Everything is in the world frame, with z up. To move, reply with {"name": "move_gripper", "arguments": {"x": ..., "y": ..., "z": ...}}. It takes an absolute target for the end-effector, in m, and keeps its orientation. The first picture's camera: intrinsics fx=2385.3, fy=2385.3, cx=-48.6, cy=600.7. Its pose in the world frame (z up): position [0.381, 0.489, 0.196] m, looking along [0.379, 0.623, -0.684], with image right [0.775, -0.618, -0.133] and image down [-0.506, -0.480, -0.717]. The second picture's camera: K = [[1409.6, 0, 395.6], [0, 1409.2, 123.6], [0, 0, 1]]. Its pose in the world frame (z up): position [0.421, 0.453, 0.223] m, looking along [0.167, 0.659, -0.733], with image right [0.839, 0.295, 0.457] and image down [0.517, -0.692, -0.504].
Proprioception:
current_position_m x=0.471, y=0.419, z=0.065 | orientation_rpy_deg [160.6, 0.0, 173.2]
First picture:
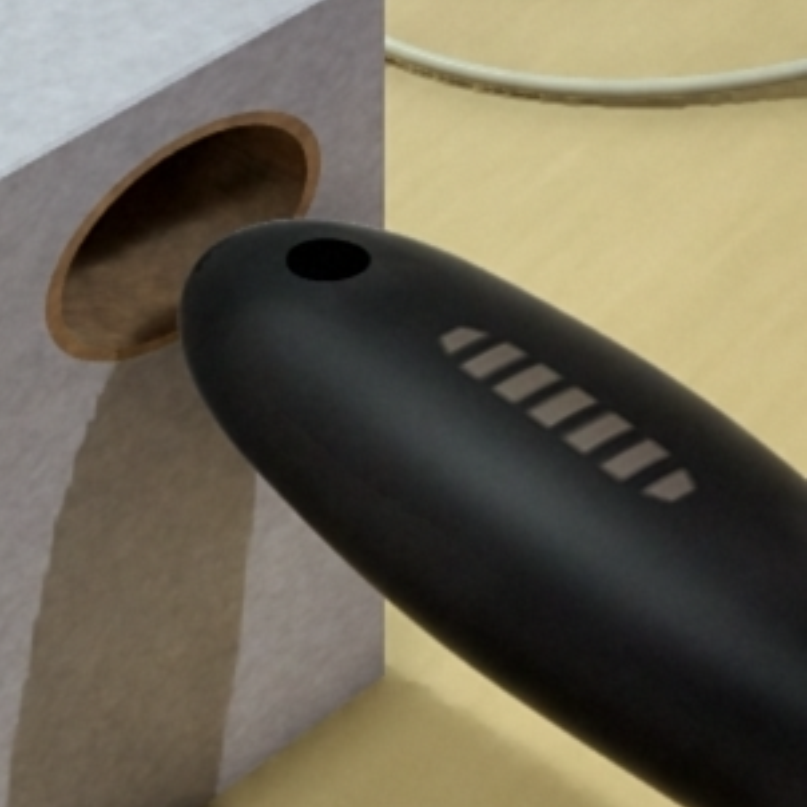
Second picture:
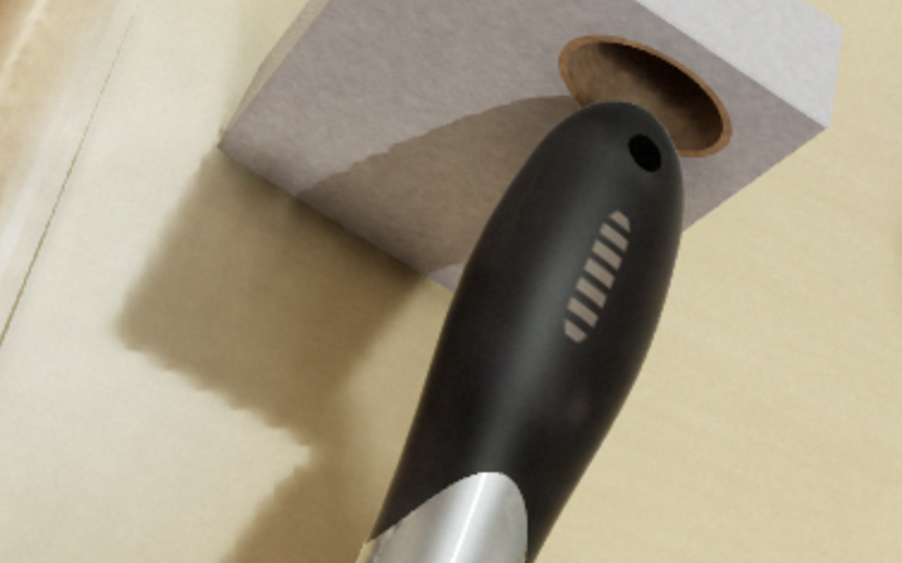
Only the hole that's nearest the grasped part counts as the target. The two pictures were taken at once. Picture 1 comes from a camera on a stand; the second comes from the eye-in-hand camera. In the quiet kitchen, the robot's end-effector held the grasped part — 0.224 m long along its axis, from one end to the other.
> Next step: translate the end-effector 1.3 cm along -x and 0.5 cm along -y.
{"name": "move_gripper", "arguments": {"x": 0.458, "y": 0.414, "z": 0.065}}
